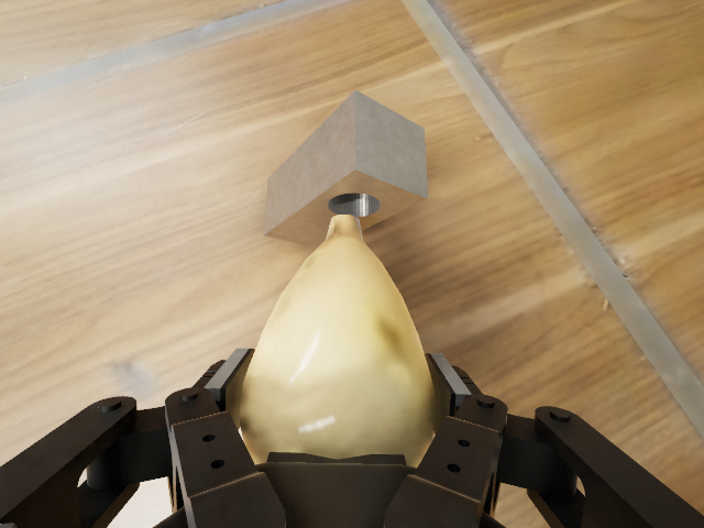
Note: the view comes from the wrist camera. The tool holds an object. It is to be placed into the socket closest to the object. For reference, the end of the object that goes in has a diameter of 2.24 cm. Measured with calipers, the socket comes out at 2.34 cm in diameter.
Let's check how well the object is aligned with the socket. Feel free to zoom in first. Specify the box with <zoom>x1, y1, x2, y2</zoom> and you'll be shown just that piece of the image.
<zoom>190, 150, 490, 450</zoom>
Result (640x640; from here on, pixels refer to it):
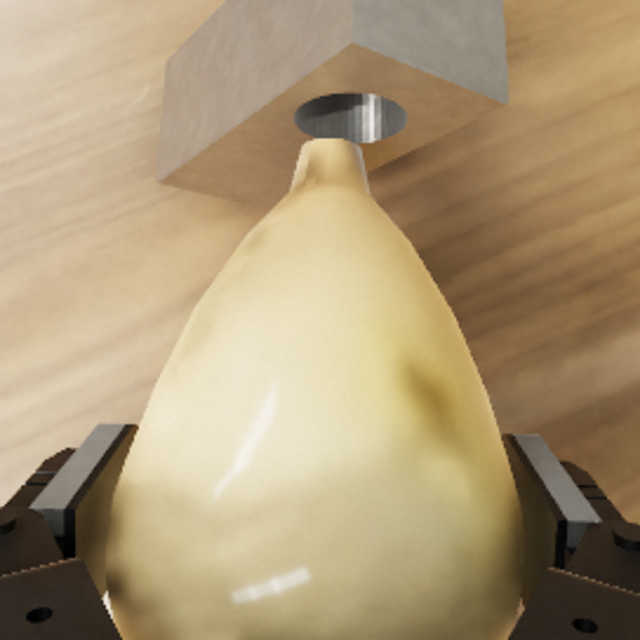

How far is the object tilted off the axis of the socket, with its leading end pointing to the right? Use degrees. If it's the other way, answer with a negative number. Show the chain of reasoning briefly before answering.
Leading end at (331, 146)
50 mm back along its center line: (322, 398)
If it were straight, that would be at (328, 398)
The difference has a component of 5.9 px to the left
At about 5.51 px/mm, that's 5.9 / 5.51 = 1.1 mm
Its rear end leans asin(1.1 / 50) = 1° that way, so its leading end points to the right
=> 1

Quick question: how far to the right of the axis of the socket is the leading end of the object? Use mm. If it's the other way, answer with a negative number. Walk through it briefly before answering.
Leading end at (331, 146), socket at (350, 120)
Gap along the axis ≈ 6.6 mm
Pushed straight in, it lands at (332, 116)
Its miss has a component of 18.6 px to the left
Scale that way ≈ 4.9 px/mm
Offset = 18.6 / 4.9 = 3.8 mm
=> -3.8
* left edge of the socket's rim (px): (293, 119)
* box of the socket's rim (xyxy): [293, 92, 407, 143]
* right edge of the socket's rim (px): (407, 120)
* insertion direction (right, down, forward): [0.01, -0.96, 0.29]
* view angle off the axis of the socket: 64°
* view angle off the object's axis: 66°
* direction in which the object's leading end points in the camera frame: [0.03, -0.96, 0.29]
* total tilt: 1°
